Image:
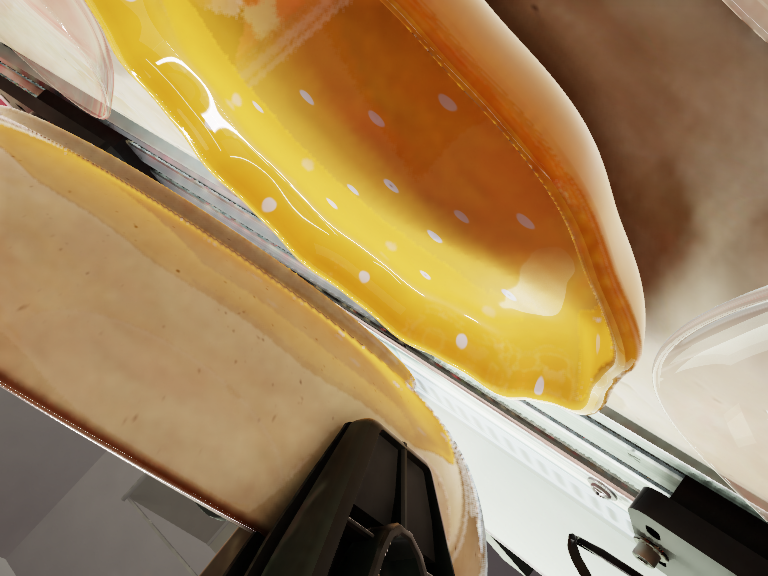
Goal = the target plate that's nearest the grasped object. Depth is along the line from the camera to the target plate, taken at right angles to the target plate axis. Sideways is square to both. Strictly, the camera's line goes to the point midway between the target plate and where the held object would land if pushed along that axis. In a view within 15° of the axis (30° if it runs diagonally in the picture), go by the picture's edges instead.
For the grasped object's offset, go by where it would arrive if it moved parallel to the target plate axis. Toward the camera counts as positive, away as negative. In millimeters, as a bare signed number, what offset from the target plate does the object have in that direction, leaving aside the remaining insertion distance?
29.6
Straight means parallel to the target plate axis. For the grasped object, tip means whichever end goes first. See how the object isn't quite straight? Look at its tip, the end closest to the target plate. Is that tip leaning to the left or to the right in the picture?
Left
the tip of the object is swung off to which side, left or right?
left
